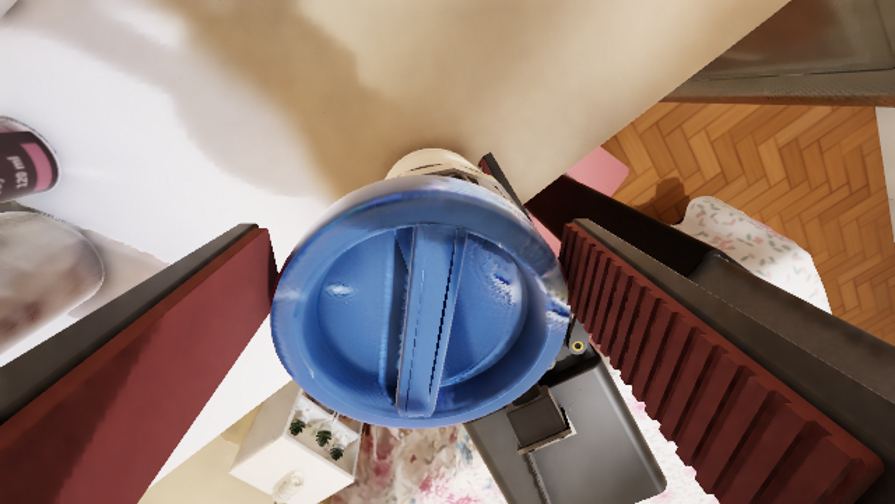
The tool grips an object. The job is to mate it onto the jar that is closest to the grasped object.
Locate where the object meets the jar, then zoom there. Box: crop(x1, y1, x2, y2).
crop(210, 44, 670, 504)
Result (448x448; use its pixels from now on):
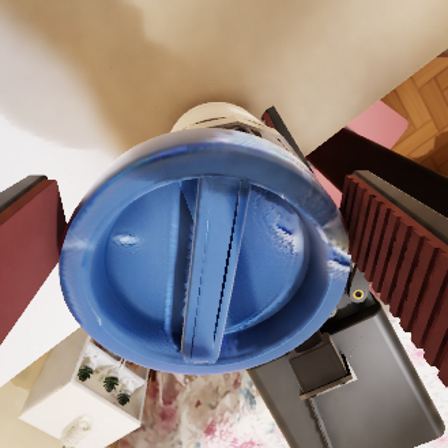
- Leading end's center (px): [210, 251]
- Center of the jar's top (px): [230, 208]
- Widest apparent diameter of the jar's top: 171 px
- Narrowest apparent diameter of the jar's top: 152 px
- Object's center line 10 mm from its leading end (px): [211, 270]
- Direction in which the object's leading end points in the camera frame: [-0.09, -0.47, 0.88]
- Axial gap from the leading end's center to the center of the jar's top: 34.9 mm
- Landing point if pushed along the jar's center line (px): [207, 207]
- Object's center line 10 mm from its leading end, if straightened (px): [211, 268]
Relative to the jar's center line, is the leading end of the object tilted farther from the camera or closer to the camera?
Closer
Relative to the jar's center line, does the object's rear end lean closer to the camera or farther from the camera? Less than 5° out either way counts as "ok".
ok
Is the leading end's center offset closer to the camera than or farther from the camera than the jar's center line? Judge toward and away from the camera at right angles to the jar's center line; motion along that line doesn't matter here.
Closer
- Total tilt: 3°
